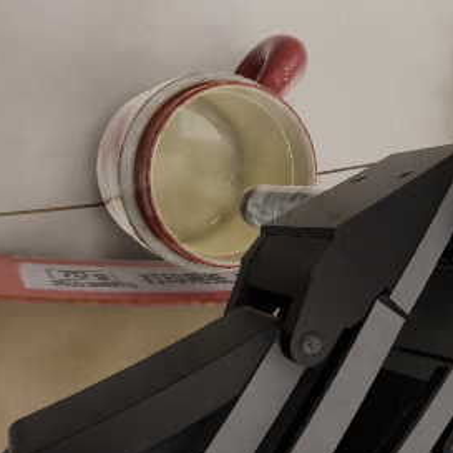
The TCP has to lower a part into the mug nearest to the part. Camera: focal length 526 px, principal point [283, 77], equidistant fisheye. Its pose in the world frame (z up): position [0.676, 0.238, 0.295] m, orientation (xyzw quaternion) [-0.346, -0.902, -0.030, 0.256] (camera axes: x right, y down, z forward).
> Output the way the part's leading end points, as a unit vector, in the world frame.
[-0.01, 0.06, -1.00]
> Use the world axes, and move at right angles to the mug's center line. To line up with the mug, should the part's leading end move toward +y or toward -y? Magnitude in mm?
12 mm -y
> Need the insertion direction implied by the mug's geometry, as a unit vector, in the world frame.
[0.00, 0.00, -1.00]
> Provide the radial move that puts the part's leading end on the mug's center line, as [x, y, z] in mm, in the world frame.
[-4.8, -12.4, 0.0]
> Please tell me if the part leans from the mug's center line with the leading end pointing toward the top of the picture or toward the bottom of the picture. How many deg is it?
2 degrees down
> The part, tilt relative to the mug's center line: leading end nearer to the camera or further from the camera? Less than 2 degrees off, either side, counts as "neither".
Further
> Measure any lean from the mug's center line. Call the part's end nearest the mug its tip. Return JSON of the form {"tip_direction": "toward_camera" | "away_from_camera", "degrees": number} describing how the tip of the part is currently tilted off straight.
{"tip_direction": "away_from_camera", "degrees": 3}
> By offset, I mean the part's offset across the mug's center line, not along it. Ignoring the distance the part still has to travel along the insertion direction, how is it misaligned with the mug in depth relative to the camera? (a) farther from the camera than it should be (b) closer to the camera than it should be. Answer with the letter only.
a
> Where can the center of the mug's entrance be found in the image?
[238, 176]
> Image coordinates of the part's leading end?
[252, 205]
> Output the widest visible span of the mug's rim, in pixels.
176
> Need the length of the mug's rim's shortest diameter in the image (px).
160
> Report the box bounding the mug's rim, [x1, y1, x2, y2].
[152, 87, 313, 263]
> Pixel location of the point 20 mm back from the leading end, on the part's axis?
[272, 208]
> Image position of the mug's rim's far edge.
[313, 188]
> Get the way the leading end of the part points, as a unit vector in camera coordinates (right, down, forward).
[-0.44, 0.17, 0.88]
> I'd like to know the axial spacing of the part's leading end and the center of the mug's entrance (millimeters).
3
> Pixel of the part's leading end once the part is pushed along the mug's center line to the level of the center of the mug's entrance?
[249, 205]
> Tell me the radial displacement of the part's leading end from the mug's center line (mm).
13
